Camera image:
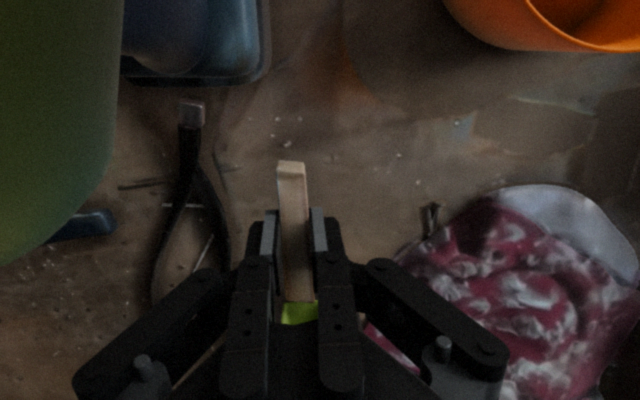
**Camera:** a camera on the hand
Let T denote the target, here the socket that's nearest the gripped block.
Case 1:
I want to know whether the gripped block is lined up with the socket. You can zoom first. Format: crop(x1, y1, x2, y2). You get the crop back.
crop(160, 180, 370, 390)
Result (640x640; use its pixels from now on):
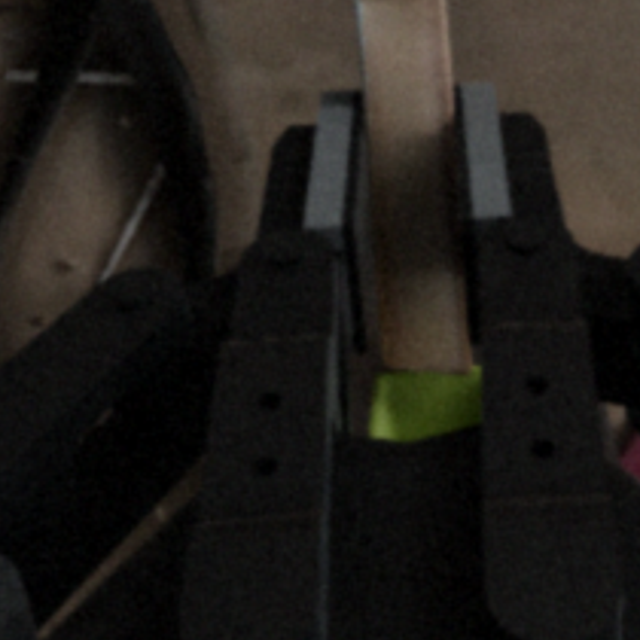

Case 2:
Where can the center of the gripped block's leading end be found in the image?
(429, 348)

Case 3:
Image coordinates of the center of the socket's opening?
(437, 412)

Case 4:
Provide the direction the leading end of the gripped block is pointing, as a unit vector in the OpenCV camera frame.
[0.04, 0.95, 0.32]

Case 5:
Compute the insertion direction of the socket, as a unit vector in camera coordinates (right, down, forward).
[0.14, 0.94, 0.31]

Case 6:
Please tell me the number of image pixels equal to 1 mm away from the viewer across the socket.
3.5

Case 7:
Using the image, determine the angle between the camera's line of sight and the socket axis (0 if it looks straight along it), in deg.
58 degrees

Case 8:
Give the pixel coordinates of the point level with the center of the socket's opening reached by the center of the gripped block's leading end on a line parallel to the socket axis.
(434, 377)

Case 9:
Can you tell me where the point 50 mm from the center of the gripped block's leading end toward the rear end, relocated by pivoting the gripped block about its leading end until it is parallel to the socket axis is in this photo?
(379, 62)

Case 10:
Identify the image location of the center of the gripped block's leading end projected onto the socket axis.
(432, 382)

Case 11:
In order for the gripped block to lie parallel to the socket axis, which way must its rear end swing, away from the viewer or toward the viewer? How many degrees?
away, 1 degree

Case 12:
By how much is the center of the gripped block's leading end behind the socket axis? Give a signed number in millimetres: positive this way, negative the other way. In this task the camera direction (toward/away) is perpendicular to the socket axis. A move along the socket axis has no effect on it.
11

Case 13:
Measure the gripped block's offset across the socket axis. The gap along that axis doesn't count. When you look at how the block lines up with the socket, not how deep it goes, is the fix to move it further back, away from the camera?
No

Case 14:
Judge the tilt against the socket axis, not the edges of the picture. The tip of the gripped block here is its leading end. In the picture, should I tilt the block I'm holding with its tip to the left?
No

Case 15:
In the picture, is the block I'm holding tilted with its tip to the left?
Yes
